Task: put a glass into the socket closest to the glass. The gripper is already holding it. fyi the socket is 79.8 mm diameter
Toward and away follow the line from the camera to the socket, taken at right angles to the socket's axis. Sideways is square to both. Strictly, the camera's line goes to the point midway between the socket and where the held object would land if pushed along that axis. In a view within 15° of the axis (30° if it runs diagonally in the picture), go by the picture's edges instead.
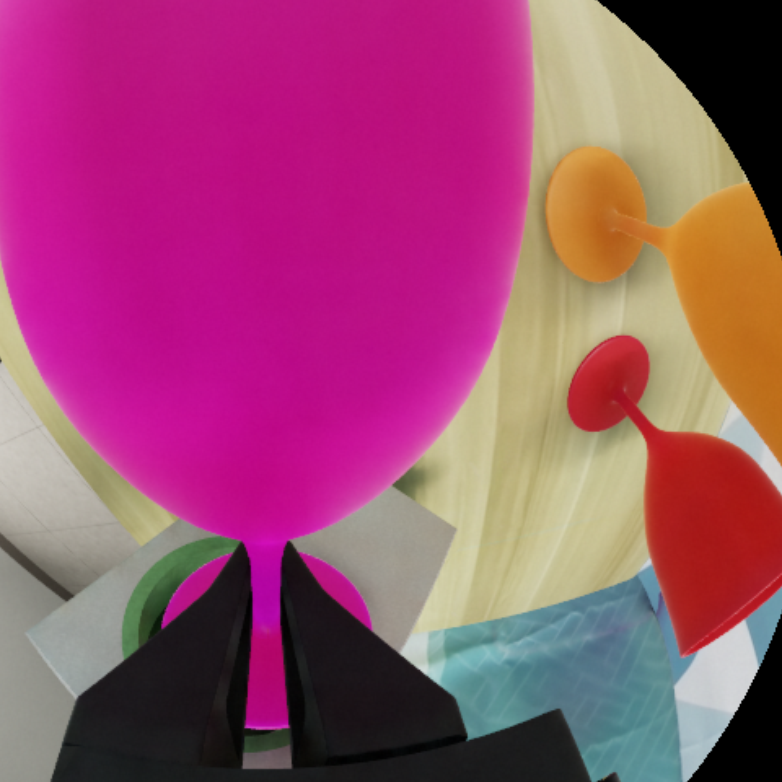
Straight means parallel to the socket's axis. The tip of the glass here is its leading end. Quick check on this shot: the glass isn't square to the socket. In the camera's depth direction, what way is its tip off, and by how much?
Toward the camera, 2°
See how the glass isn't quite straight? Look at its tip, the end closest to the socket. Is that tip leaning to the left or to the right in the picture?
Right
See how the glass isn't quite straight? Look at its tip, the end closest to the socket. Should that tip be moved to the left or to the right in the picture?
Left
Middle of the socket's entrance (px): (244, 634)
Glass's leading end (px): (266, 629)
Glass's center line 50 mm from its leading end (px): (264, 542)
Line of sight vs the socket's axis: 20 degrees
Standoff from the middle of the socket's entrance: 10.6 mm
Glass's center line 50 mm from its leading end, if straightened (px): (305, 564)
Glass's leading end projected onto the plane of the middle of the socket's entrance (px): (261, 638)
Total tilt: 14 degrees
